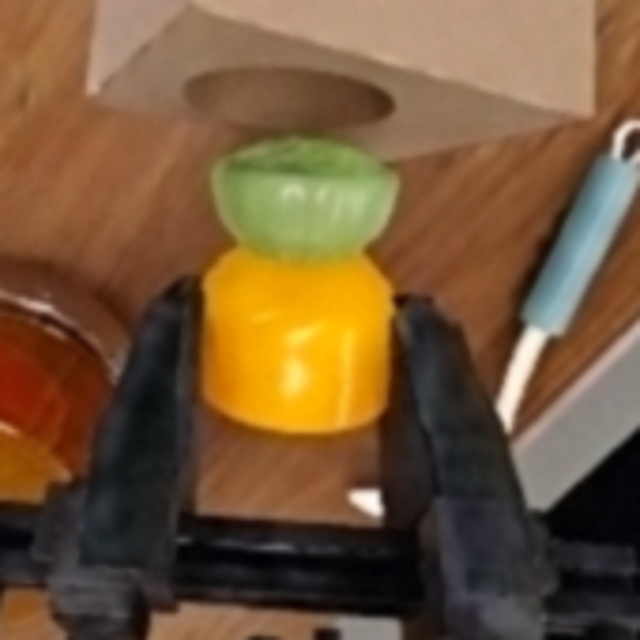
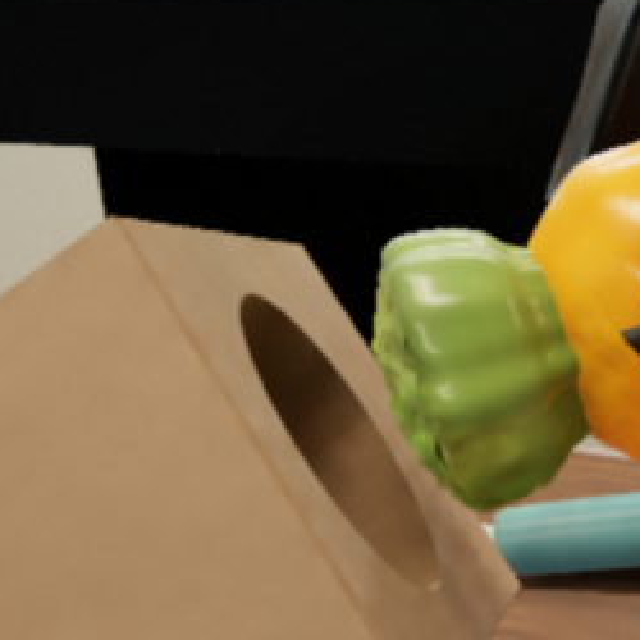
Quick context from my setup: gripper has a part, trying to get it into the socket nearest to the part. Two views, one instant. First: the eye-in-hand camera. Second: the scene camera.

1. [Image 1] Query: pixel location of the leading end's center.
(310, 138)

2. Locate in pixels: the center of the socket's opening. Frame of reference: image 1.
(286, 102)

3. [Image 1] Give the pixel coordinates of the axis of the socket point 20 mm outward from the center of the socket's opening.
(277, 213)

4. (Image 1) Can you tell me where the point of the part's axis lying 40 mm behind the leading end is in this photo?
(292, 349)

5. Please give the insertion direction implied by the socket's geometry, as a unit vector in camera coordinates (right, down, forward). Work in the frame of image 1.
[0.09, -0.99, 0.14]

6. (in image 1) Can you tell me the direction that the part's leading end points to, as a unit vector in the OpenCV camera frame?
[0.07, -0.98, -0.20]

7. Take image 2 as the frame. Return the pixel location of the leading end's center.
(383, 387)

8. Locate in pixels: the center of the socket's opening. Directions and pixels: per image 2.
(342, 438)

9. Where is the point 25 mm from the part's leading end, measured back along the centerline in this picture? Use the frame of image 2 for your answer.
(601, 327)

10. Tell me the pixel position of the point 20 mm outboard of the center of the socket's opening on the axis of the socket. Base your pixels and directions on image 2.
(494, 340)

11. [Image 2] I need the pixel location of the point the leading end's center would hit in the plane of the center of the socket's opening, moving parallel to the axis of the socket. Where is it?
(338, 416)

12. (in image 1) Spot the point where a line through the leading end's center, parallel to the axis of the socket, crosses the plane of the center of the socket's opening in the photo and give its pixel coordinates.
(313, 104)

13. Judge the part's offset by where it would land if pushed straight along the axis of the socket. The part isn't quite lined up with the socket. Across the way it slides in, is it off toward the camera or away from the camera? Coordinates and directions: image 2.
away

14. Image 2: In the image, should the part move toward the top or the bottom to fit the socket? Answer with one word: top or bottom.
bottom

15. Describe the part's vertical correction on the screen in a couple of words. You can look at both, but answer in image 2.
Move it down

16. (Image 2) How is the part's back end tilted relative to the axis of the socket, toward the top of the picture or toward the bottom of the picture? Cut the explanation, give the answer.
Down

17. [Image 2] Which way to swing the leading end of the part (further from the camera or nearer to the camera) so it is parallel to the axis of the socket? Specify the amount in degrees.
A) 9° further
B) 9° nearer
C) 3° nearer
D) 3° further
A

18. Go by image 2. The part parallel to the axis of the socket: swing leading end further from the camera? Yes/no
Yes

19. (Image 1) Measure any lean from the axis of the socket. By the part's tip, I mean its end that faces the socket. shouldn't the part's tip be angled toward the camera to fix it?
no
